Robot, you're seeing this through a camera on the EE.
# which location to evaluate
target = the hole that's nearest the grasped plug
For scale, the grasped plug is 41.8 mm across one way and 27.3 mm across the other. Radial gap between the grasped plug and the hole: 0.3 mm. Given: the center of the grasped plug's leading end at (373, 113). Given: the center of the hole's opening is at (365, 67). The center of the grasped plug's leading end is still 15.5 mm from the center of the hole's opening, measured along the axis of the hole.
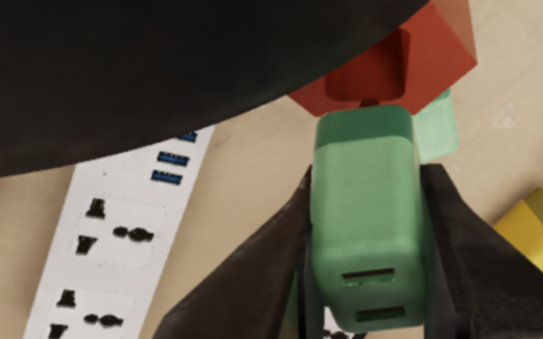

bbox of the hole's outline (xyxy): [318, 26, 411, 101]
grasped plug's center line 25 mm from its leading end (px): (373, 175)
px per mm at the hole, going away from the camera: 1.7
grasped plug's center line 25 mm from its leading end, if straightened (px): (374, 186)
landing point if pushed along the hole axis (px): (372, 73)

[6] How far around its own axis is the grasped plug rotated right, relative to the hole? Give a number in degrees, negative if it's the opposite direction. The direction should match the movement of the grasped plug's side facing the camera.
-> -11

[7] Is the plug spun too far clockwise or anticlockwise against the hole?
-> anticlockwise

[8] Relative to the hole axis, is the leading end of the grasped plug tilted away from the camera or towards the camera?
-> away

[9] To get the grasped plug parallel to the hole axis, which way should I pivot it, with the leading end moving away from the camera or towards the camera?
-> towards

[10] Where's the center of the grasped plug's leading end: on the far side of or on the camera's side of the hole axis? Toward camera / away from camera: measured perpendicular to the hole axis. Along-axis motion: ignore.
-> far side

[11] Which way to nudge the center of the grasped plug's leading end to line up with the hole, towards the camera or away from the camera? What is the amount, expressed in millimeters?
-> 3.7 mm towards

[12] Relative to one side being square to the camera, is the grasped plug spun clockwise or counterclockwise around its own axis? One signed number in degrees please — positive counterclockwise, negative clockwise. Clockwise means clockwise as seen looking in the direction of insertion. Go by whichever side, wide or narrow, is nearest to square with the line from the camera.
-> 10

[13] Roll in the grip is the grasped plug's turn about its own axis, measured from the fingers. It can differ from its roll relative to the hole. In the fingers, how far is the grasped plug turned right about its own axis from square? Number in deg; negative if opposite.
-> -9
